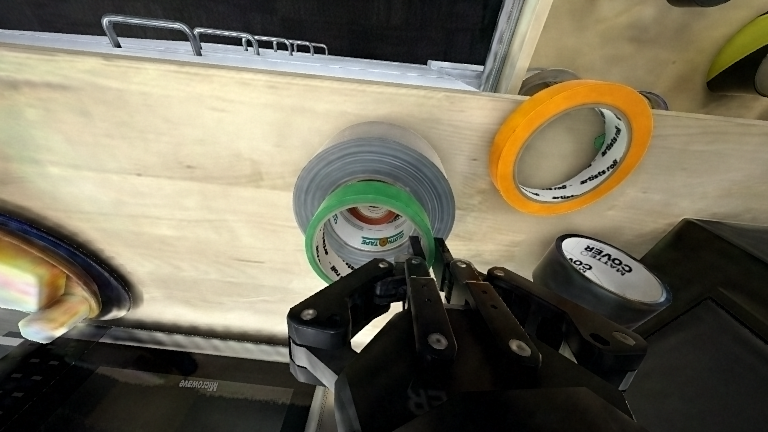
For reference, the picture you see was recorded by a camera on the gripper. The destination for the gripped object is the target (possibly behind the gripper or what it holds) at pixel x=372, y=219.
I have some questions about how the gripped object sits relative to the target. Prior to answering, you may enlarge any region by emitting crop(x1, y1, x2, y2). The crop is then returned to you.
crop(210, 60, 490, 340)
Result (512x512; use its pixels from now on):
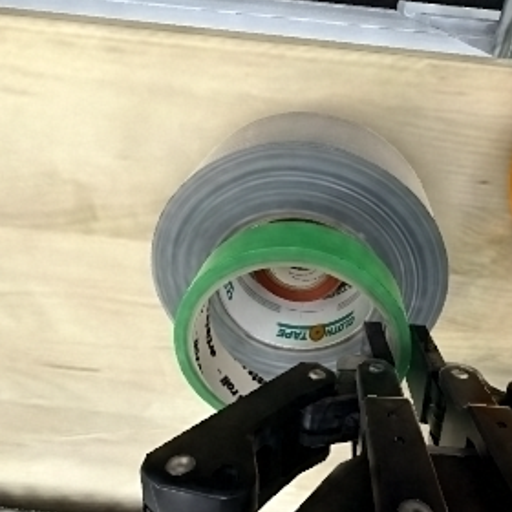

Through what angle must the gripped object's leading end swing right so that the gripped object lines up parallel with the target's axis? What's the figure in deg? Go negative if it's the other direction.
1

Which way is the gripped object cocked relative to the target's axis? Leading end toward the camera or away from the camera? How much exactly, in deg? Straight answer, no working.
away, 6 degrees
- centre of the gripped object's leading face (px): (296, 318)
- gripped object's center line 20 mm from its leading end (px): (292, 347)
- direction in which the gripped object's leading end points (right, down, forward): [0.04, -0.50, 0.87]
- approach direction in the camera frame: [0.07, -0.58, 0.81]
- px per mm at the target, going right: 2.1
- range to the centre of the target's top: 19.6 cm
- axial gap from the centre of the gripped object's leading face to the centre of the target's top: 19.4 mm
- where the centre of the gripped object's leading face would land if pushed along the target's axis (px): (301, 292)
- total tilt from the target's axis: 6 degrees
